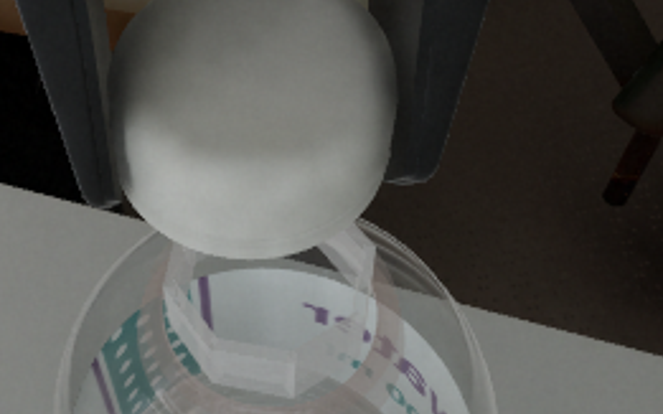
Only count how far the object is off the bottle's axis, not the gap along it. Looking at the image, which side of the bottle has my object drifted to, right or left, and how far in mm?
Left, 2.1 mm
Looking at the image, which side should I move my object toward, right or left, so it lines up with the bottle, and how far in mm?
Right, 2.1 mm
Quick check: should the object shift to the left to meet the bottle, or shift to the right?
It should shift to the right.
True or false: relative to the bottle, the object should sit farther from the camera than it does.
False
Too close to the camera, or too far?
Too far.
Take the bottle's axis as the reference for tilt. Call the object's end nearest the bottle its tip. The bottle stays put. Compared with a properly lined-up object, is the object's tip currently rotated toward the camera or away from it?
The tip is rotated 2° away from the camera.
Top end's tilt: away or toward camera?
toward
